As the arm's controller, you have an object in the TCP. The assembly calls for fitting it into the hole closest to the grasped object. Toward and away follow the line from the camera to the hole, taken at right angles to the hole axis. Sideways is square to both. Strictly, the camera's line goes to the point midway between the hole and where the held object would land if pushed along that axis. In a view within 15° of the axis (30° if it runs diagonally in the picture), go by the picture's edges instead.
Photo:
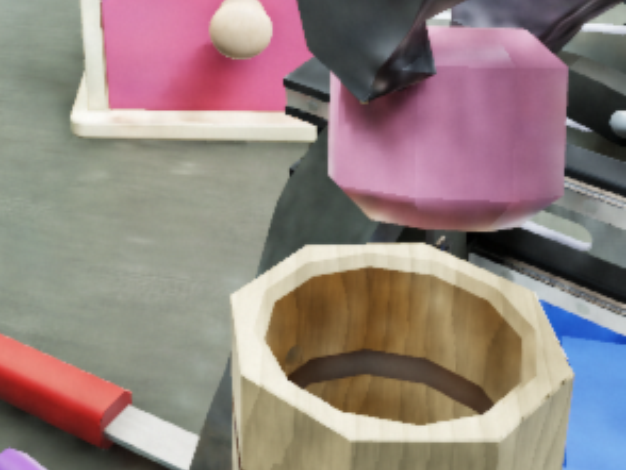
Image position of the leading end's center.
[438, 218]

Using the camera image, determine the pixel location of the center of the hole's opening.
[392, 332]

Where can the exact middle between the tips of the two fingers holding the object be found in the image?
[436, 91]

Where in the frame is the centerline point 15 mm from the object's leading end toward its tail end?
[442, 104]

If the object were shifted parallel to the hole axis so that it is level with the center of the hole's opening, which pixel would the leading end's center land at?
[431, 332]

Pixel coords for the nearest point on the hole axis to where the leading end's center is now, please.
[398, 219]

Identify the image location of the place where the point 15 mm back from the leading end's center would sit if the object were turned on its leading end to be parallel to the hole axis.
[445, 117]

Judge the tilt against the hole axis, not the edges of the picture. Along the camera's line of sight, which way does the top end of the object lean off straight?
Away from the camera

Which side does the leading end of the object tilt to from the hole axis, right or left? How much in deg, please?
1° right

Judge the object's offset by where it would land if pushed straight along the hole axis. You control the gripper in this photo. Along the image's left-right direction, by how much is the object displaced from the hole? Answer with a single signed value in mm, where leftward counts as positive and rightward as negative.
-5.0 mm

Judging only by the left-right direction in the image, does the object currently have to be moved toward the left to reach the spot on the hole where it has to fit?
Yes
